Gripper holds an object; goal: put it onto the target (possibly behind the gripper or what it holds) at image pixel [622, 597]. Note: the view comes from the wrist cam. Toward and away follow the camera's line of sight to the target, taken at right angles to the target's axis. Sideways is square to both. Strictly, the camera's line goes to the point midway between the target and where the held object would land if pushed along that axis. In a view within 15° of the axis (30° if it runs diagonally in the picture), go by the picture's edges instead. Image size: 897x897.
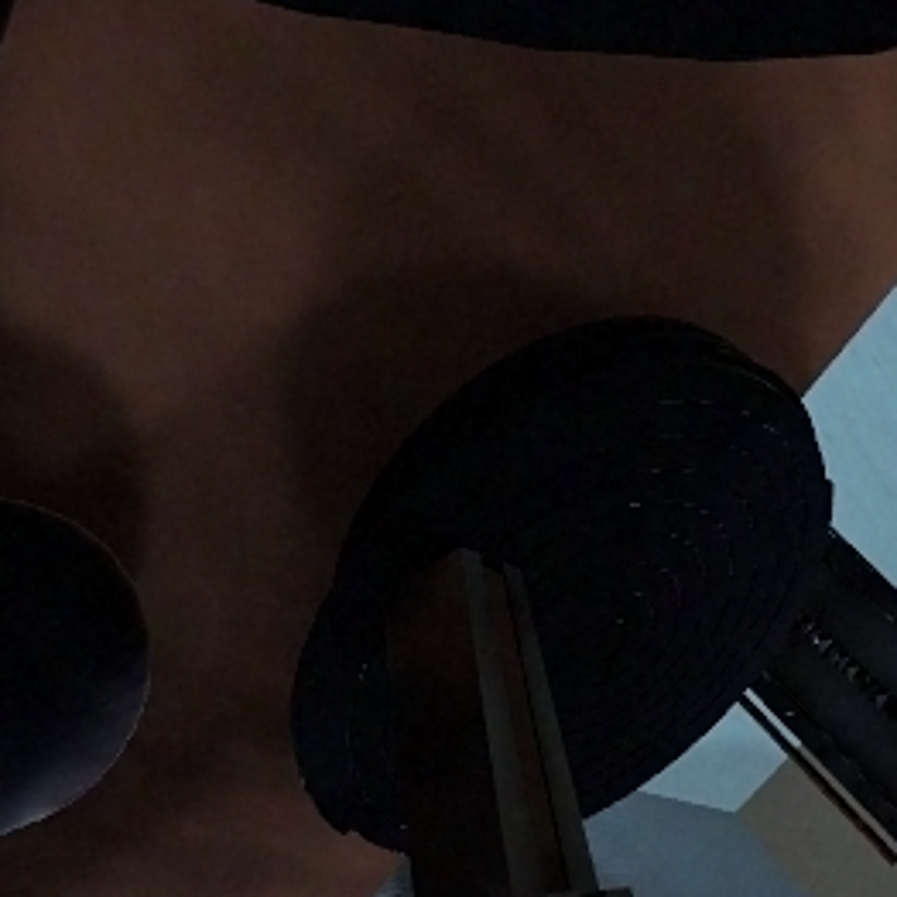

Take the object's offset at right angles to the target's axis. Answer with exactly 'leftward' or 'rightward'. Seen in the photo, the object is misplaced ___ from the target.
leftward

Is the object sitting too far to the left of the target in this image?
Yes

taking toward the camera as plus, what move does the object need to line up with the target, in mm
-22.5 mm

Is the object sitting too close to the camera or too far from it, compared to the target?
Too close
